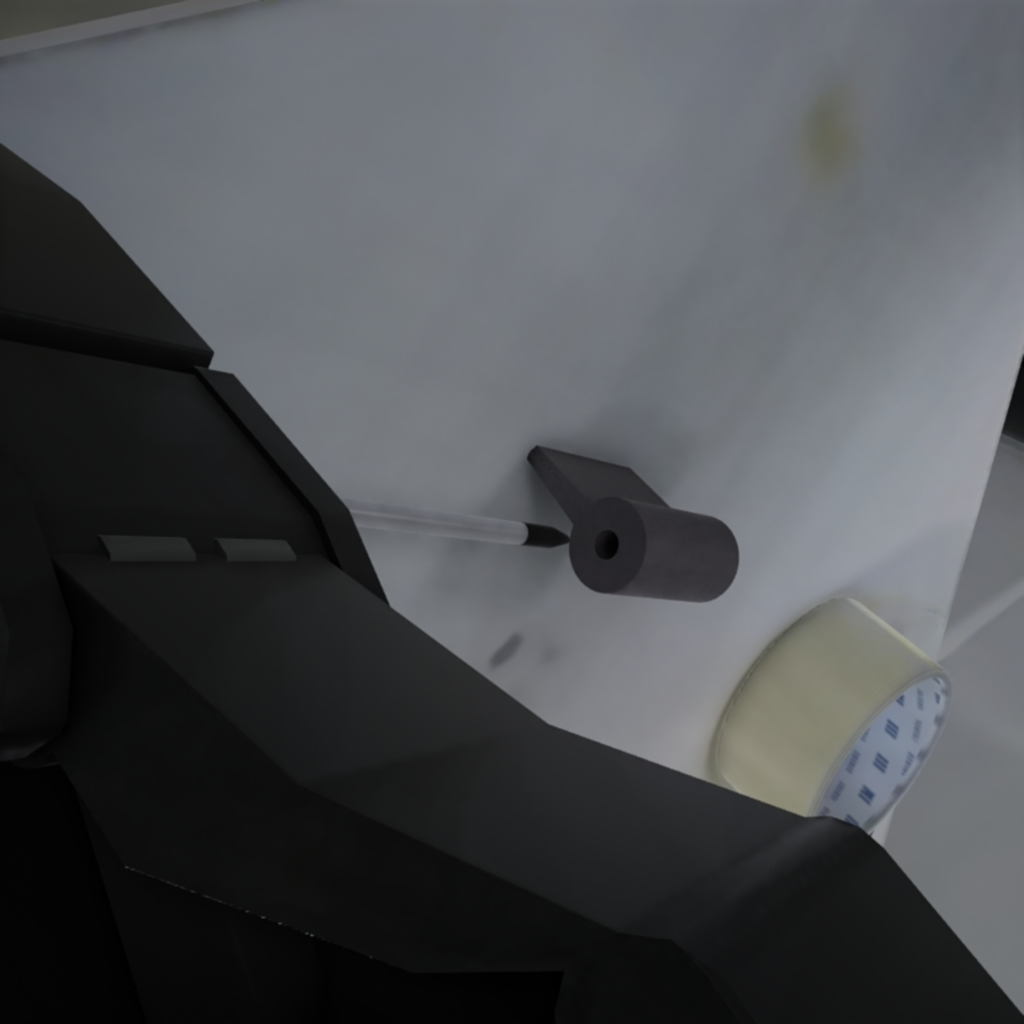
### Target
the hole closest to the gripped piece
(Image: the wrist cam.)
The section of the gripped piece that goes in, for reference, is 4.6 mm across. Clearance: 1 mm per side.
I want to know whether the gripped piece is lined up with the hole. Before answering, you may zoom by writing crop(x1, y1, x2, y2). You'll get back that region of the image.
crop(460, 390, 750, 680)
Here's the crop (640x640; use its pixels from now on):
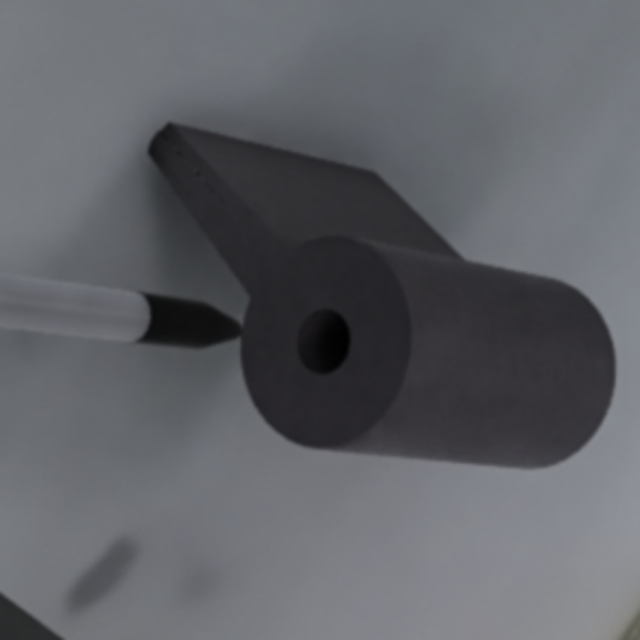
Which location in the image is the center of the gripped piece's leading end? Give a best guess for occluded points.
[236, 330]
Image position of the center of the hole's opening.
[323, 341]
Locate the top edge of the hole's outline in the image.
[328, 308]
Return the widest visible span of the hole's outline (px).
66
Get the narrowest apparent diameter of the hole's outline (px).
52
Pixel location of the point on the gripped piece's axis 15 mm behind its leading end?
[130, 316]
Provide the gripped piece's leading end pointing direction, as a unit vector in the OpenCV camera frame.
[0.65, 0.10, 0.75]
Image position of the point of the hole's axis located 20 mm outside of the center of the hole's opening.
[196, 322]
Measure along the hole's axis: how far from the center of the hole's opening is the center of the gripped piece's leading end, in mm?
21.4 mm
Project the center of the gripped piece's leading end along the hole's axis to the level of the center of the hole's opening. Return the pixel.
[372, 350]
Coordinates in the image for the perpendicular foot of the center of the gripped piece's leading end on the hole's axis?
[187, 321]
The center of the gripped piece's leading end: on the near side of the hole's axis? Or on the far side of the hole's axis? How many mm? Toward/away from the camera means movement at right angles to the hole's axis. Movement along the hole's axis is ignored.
6.0 mm to the near side
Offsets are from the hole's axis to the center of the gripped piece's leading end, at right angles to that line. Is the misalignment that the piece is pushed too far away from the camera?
No
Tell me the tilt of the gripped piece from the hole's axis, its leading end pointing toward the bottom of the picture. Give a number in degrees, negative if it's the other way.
-0.6
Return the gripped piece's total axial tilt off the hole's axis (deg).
0.9
